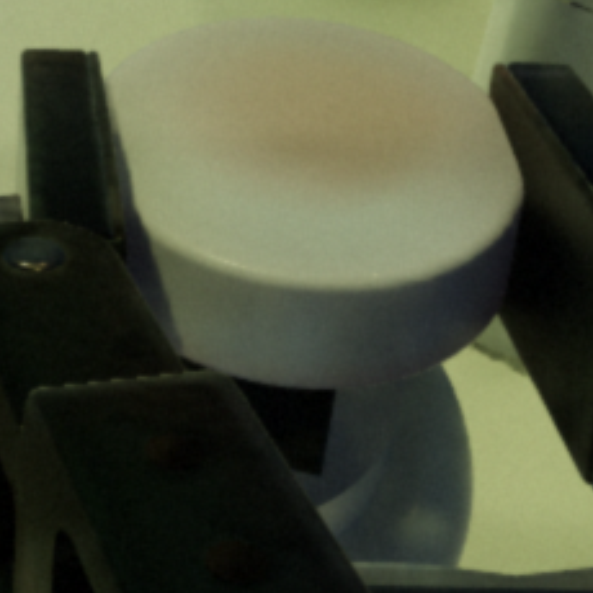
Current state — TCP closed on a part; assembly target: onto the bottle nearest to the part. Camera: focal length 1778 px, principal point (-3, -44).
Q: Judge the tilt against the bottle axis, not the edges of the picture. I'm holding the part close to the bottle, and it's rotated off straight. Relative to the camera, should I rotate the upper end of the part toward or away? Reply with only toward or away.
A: toward
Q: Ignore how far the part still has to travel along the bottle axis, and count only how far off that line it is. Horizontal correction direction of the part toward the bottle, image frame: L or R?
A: L
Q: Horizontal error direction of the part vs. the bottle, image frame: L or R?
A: R
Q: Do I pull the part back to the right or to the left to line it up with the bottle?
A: left
